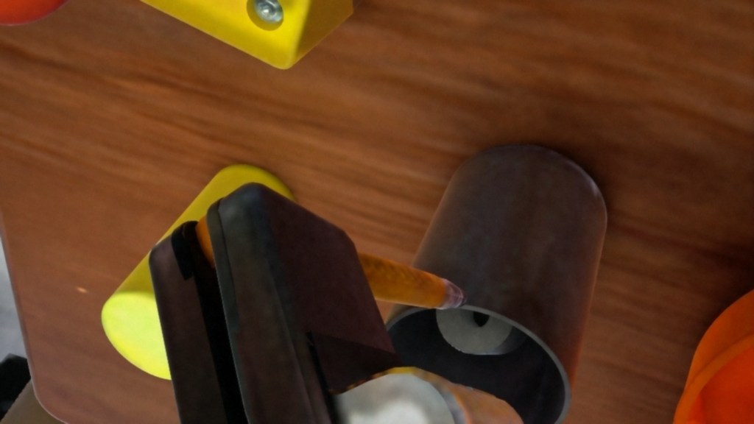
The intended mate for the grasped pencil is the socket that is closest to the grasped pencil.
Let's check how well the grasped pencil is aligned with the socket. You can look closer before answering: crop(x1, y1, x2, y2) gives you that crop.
crop(330, 164, 590, 424)
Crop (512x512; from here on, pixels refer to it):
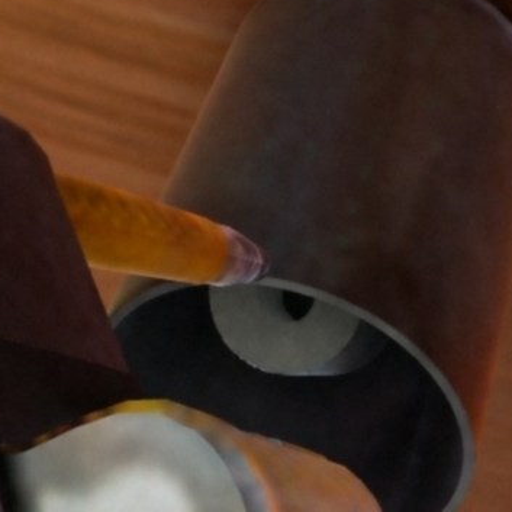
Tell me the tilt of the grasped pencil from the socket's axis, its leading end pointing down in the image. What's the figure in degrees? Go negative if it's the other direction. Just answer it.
1
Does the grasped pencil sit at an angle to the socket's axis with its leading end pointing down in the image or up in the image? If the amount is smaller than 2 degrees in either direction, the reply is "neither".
neither
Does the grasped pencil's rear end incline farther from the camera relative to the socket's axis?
Yes
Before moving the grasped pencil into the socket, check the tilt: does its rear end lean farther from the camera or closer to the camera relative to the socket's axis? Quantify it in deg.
5 degrees farther
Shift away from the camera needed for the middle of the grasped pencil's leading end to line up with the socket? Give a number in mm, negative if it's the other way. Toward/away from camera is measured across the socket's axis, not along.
6
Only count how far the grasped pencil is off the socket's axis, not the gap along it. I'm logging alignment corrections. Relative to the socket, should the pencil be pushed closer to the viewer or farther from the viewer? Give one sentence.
It should be pushed farther from the viewer.
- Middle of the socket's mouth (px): (285, 291)
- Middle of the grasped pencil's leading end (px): (254, 263)
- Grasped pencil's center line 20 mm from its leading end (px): (162, 242)
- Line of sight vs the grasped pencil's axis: 23 degrees
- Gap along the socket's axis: 32 mm
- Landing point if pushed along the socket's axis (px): (339, 282)
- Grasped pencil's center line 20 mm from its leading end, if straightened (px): (182, 248)
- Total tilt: 5 degrees
